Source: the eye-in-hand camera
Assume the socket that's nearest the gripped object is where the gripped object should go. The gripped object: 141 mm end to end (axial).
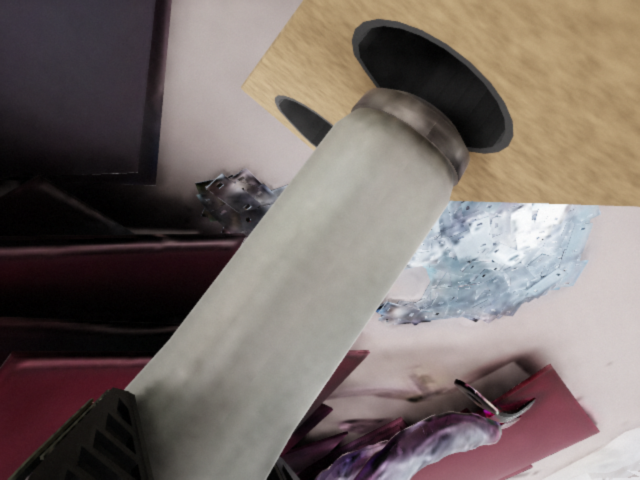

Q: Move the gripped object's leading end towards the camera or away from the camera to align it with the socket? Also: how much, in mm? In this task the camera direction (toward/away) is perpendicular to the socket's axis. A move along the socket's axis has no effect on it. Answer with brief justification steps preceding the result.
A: Leading end at (423, 120), socket at (428, 92)
Gap along the axis ≈ 1.0 mm
Pushed straight in, it lands at (426, 116)
Its miss has a component of 20.3 px away from the camera
Scale that way ≈ 2.35 px/mm
Offset = 20.3 / 2.35 = 8.6 mm
So: 8.6 mm towards

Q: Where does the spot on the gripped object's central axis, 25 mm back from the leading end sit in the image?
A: (344, 229)

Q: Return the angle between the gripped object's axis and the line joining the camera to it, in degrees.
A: 68

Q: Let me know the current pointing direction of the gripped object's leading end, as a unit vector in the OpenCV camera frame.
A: [0.59, -0.80, 0.10]
